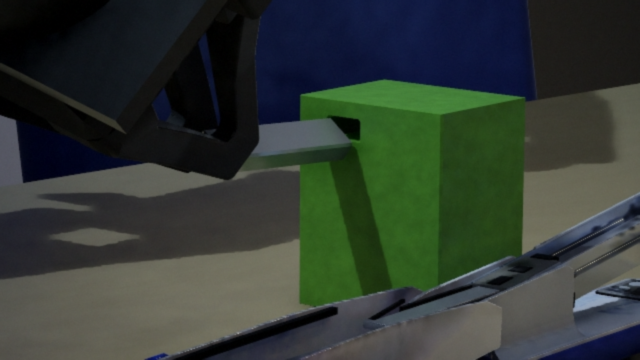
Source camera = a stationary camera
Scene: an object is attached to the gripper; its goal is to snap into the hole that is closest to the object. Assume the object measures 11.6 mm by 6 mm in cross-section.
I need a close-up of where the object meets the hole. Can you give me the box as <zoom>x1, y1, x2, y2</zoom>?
<zoom>190, 40, 370, 220</zoom>
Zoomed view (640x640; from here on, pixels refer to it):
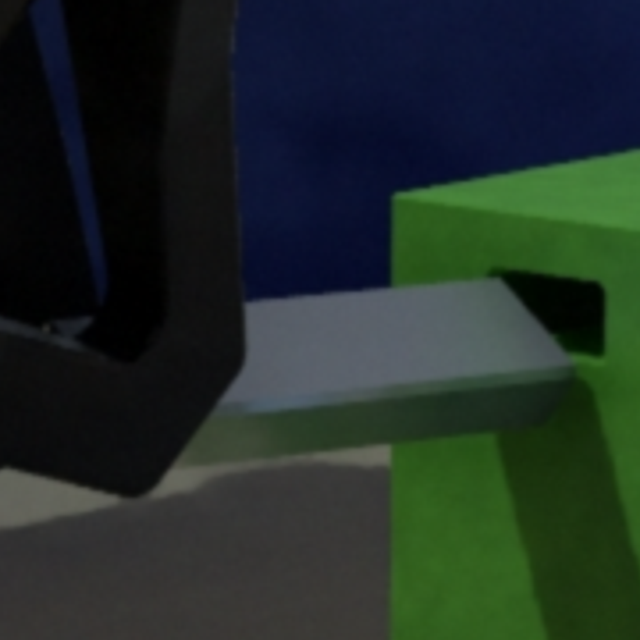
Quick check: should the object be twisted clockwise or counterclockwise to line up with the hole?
counterclockwise
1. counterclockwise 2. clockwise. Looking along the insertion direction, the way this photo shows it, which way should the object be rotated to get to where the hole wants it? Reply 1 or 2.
1
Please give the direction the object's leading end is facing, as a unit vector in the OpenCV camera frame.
[0.64, -0.08, 0.76]
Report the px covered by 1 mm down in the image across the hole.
12.6
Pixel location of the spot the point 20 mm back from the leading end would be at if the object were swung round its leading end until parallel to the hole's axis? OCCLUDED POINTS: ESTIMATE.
[356, 382]
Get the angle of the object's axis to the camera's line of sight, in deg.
40
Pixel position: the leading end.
[519, 349]
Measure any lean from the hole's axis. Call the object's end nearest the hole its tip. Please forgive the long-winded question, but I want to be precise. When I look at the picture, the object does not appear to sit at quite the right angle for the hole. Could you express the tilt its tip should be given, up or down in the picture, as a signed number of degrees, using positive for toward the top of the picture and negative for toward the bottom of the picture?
+3°
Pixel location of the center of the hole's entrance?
[545, 315]
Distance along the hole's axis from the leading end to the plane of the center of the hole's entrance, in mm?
1 mm
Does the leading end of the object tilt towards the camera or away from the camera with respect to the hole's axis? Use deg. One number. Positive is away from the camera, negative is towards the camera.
1
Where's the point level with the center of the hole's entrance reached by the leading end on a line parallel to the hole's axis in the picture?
[528, 347]
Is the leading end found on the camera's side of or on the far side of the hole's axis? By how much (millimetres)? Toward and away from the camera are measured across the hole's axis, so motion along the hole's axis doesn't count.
2 mm to the far side
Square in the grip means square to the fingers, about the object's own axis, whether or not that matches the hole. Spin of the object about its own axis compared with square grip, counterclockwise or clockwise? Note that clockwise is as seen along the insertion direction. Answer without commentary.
Clockwise
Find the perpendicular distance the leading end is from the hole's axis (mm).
3
